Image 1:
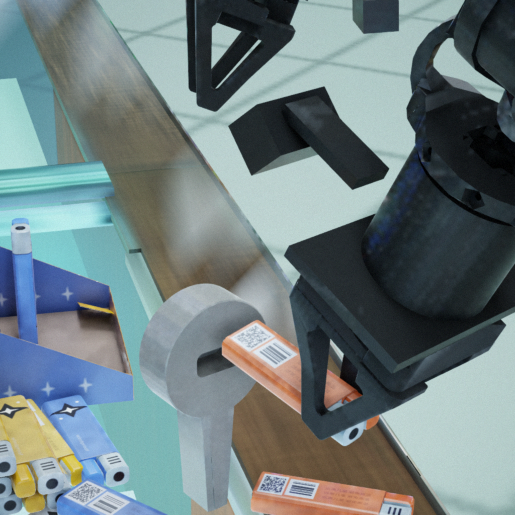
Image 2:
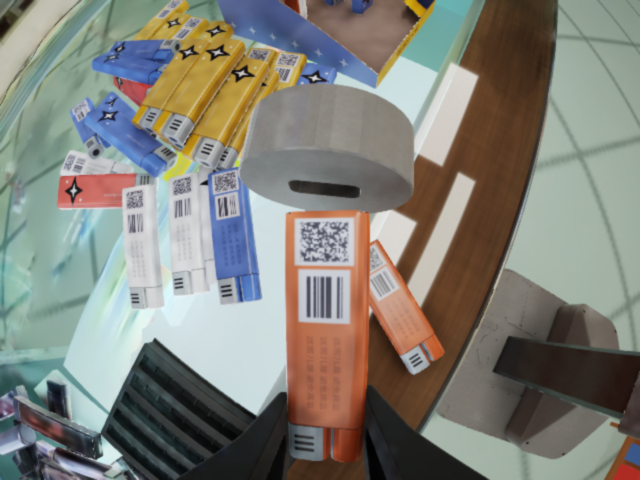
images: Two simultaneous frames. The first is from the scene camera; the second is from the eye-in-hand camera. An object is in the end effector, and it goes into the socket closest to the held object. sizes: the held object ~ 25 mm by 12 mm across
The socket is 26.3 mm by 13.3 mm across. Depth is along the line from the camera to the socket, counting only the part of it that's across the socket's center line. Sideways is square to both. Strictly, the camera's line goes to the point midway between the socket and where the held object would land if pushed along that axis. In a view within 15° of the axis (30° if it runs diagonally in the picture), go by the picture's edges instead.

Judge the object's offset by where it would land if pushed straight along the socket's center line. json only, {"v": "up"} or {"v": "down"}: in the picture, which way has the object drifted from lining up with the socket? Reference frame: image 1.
{"v": "up"}

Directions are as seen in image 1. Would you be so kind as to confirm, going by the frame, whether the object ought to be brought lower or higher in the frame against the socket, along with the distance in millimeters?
Lower, 15 mm

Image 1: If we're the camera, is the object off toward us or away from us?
toward us

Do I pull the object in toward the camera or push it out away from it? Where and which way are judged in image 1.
Push it out away from the camera, 10 mm.

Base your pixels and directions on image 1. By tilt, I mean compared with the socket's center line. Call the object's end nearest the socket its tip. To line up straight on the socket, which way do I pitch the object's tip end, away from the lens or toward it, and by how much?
Away from the lens, 11°

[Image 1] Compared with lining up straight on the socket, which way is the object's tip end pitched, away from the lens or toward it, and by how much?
Toward the lens, 11°

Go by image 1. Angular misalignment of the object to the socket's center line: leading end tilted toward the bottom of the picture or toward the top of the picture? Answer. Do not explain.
Up

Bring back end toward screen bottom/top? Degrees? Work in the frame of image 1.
Toward screen top, 3°

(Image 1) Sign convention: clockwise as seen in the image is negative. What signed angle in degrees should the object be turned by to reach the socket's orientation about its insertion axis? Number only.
-8

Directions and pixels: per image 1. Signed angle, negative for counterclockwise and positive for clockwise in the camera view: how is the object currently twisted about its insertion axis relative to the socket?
-8°

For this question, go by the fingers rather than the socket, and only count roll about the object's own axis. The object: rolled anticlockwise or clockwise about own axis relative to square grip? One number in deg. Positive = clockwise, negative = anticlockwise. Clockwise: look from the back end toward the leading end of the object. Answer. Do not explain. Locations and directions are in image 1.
-10
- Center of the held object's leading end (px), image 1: (240, 337)
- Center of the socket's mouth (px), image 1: (218, 360)
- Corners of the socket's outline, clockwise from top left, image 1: (196, 355), (240, 340), (239, 364), (197, 379)
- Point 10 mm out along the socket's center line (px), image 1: (230, 367)
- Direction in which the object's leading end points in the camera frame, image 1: [-0.68, -0.46, 0.58]
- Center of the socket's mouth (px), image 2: (324, 189)
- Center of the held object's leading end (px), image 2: (327, 212)
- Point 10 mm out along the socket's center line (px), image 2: (321, 215)
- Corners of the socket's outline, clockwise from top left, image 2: (286, 179), (362, 186), (359, 199), (291, 192)
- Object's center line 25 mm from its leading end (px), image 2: (327, 296)
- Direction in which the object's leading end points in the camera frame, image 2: [0.00, -1.00, 0.03]
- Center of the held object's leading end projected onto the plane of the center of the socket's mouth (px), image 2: (332, 171)
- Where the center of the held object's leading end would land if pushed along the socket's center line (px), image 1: (223, 326)

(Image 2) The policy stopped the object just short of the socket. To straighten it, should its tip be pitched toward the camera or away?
Its tip should be pitched away from the camera.

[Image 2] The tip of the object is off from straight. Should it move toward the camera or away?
away

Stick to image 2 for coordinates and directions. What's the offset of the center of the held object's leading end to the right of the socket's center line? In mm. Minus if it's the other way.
+2

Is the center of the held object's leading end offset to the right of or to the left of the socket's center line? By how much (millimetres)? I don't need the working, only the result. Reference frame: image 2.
2 mm right
